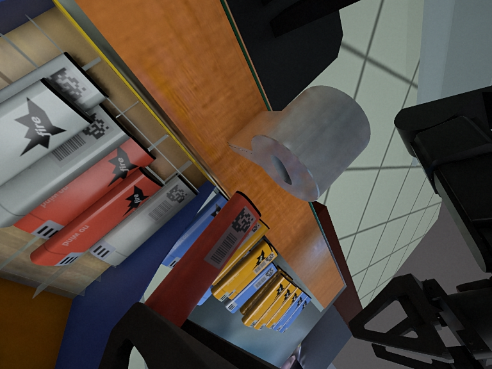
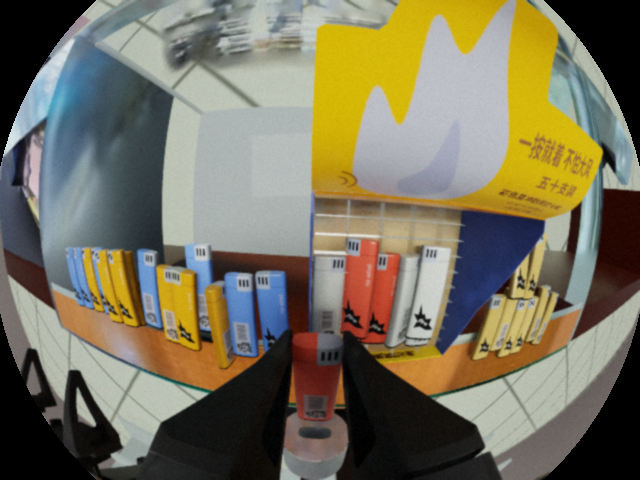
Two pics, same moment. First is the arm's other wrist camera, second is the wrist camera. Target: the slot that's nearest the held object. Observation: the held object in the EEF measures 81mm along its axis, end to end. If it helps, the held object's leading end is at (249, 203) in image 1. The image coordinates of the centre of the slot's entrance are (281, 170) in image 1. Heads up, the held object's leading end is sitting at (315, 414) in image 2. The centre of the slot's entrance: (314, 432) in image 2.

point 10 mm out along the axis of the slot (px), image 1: (270, 181)
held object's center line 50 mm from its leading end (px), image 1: (192, 278)
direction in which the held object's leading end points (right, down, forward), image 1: [0.60, -0.74, 0.31]
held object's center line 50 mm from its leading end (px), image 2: (316, 377)
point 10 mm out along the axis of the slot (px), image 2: (315, 426)
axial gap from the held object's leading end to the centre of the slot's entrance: 28.8 mm
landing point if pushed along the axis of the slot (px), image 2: (314, 433)
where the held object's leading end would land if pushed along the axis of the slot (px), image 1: (282, 171)

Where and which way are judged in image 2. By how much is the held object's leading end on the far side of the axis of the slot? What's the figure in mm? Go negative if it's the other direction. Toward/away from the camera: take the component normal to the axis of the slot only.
-1.0

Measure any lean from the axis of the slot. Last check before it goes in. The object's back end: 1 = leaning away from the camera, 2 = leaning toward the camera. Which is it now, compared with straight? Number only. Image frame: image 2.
2
